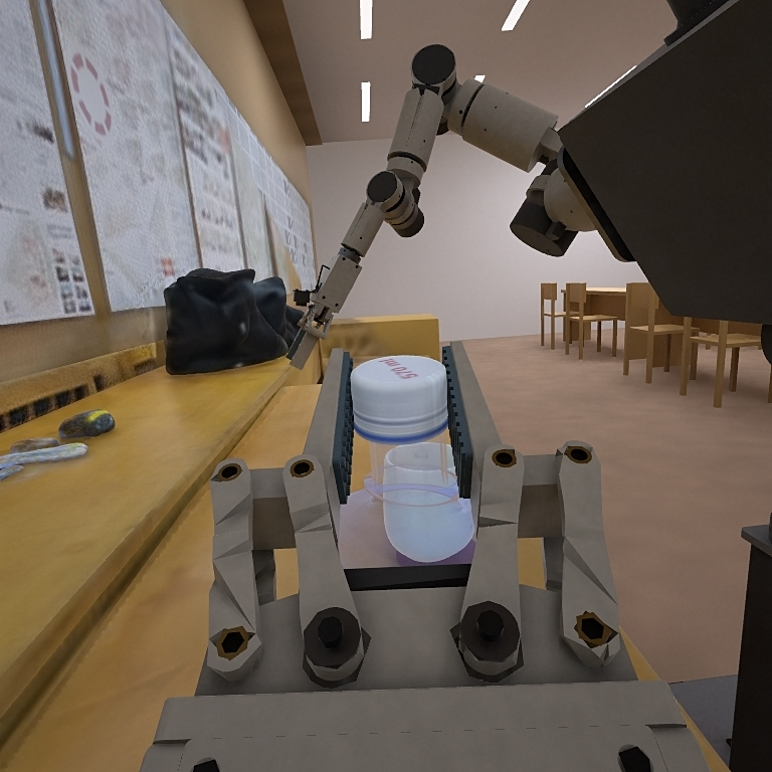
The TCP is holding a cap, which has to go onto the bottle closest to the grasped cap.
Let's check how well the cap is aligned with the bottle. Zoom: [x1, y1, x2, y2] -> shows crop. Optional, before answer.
[330, 320, 510, 500]
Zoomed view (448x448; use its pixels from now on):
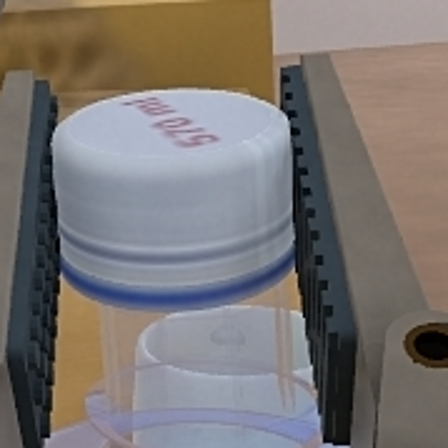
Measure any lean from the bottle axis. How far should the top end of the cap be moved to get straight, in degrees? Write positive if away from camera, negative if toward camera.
+8°
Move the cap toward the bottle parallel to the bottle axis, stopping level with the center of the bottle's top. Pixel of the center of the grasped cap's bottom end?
[179, 283]
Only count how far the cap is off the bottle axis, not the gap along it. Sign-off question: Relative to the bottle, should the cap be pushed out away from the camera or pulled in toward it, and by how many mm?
In toward the camera, 3 mm
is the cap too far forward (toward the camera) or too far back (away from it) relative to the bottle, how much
too far back, 3 mm
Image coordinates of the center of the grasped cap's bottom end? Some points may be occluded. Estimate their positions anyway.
[178, 258]
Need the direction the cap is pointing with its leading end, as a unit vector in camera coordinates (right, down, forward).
[0.07, 0.94, 0.35]
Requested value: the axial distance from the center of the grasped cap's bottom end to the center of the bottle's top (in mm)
4 mm
